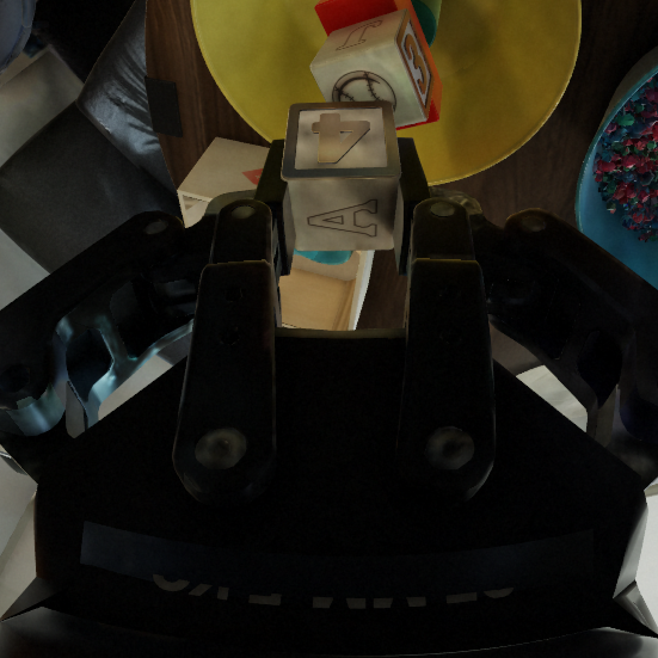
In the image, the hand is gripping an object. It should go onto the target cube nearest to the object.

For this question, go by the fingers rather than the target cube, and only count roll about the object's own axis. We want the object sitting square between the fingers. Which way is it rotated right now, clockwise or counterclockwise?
Right now it's rotated counterclockwise, by 2°.

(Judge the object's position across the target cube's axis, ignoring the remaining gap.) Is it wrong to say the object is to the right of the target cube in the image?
Yes

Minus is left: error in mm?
-2 mm

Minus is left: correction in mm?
2 mm

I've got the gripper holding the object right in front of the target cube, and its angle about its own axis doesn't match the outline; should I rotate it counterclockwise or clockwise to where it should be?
Rotate it 22° counterclockwise.

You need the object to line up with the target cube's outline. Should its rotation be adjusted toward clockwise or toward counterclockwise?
It should be adjusted toward counterclockwise.

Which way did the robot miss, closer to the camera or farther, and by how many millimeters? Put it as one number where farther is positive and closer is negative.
+9 mm

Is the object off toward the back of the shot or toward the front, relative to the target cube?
Toward the back

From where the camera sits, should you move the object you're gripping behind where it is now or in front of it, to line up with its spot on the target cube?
In front

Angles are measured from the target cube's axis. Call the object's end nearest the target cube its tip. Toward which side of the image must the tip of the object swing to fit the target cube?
Right

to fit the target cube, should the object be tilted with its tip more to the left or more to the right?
right
